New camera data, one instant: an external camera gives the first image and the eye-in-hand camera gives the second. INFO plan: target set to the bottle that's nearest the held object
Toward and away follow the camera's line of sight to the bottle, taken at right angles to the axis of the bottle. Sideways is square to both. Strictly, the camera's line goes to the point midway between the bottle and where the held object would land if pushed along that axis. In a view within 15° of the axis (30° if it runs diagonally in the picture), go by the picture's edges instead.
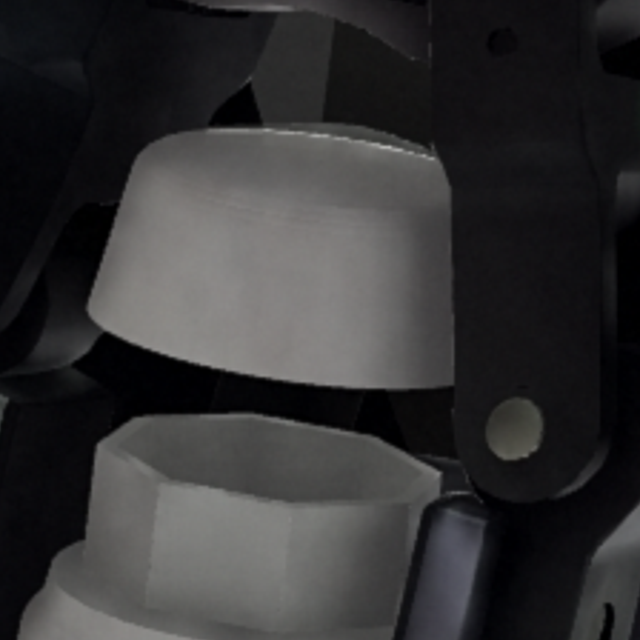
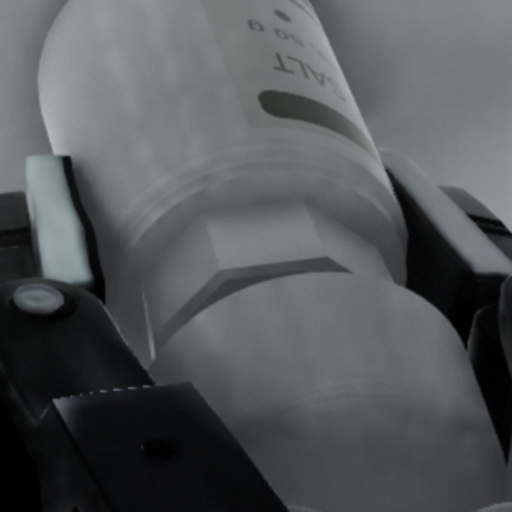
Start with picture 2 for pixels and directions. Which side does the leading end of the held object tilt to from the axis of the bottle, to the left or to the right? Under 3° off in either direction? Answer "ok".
ok

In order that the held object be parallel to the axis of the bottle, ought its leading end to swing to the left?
no

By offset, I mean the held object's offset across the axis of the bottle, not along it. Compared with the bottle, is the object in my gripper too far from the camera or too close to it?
It's too close to the camera.

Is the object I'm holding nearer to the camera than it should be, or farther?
It's nearer than it should be.

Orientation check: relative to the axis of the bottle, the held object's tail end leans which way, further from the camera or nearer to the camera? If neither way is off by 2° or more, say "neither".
neither
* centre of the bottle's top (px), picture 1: (271, 459)
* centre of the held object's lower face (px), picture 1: (292, 333)
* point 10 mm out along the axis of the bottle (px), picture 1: (286, 339)
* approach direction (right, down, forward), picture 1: [-0.13, 0.97, 0.21]
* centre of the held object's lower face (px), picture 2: (300, 410)
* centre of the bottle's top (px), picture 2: (280, 360)
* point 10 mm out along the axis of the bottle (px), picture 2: (304, 428)
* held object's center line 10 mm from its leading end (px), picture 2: (330, 487)
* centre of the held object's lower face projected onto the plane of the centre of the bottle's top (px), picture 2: (277, 343)
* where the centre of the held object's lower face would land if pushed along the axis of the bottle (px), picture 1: (277, 452)
